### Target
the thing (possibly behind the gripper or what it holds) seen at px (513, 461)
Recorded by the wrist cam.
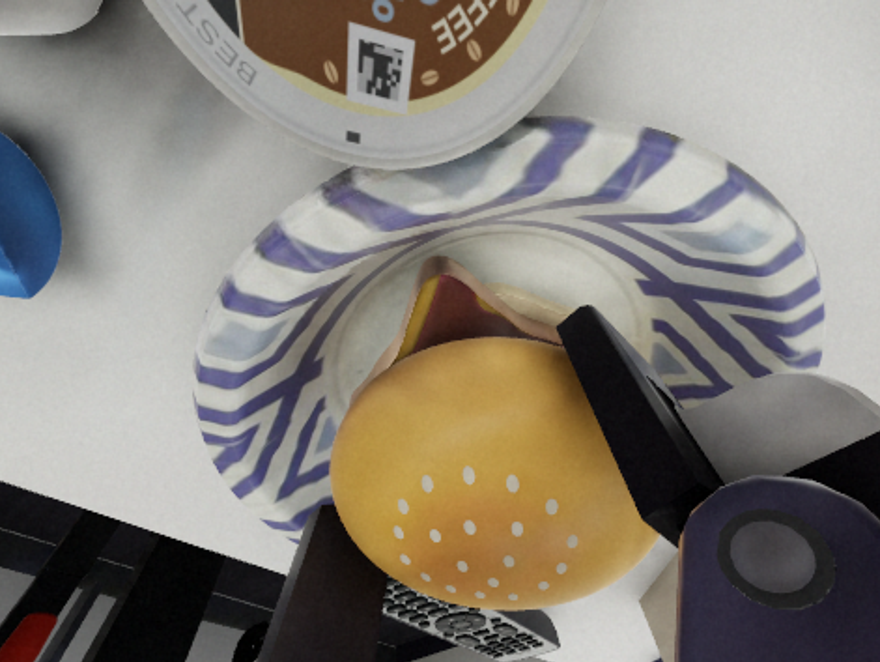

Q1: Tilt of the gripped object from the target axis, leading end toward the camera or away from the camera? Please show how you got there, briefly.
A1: Leading end at (495, 475)
10 mm back along its center line: (495, 511)
If it were straight, that would be at (502, 516)
The difference has a component of 4.9 px toward the camera
At about 2.53 px/mm, that's 4.9 / 2.53 = 1.9 mm
Its tail end leans asin(1.9 / 10) = 11° that way, so its leading end points away from the camera
Answer: Away

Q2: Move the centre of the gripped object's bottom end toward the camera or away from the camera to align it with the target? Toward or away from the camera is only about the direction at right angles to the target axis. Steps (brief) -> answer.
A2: Leading end at (495, 475), target at (513, 461)
Gap along the axis ≈ 8.9 mm
Pushed straight in, it lands at (489, 444)
Its miss has a component of 21.7 px toward the camera
Scale that way ≈ 2.44 px/mm
Offset = 21.7 / 2.44 = 8.9 mm
Answer: Away

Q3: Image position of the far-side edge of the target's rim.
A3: (532, 568)

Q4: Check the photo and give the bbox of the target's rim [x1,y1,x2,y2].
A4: [232, 194, 788, 573]

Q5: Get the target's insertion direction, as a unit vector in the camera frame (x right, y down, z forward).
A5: [-0.08, -0.62, 0.78]

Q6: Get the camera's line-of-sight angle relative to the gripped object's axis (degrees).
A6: 46

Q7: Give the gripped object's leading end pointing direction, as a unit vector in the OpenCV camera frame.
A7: [0.07, -0.48, 0.88]

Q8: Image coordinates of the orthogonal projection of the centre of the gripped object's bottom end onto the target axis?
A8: (520, 492)

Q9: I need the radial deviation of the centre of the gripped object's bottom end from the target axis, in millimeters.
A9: 10.2
